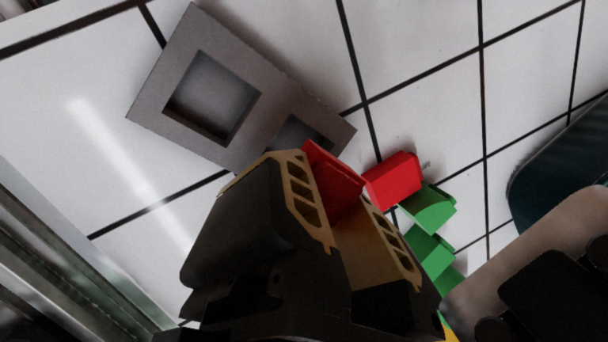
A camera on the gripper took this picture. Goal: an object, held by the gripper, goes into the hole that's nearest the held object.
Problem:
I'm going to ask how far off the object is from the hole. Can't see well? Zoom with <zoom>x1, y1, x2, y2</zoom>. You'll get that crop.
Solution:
<zoom>200, 70, 370, 240</zoom>
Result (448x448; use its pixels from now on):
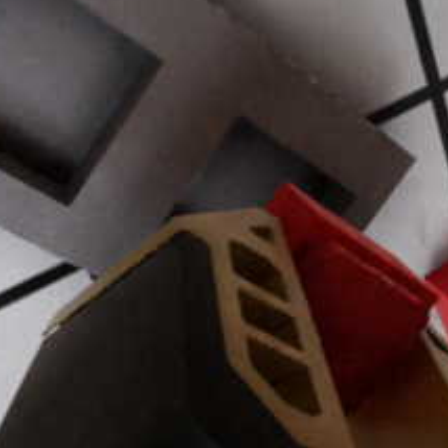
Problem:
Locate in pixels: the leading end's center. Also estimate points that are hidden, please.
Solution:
(295, 282)
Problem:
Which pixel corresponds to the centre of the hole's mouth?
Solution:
(254, 221)
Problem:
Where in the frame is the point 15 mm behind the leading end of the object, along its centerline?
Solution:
(322, 316)
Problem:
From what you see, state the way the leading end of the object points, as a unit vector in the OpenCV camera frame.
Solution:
[-0.30, -0.41, 0.86]
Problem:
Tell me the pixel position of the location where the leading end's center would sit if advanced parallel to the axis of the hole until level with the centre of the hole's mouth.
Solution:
(256, 235)
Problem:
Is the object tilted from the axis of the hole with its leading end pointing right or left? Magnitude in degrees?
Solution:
1° right
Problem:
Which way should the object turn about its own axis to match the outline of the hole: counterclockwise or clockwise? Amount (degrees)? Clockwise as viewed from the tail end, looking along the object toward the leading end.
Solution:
1° counterclockwise
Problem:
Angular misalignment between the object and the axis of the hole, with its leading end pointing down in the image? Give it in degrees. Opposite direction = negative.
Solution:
-1
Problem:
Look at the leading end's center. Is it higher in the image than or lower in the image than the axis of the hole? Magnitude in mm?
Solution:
3.6 mm lower
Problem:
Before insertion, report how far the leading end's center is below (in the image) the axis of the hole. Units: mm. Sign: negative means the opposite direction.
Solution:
3.6
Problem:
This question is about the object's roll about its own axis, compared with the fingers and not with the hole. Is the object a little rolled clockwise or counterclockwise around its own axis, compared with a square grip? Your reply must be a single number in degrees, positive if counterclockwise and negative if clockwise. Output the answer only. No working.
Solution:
0
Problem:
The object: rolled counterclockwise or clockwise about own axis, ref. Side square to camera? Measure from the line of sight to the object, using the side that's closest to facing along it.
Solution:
Counterclockwise
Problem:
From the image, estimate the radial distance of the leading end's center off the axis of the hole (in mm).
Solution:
3.6
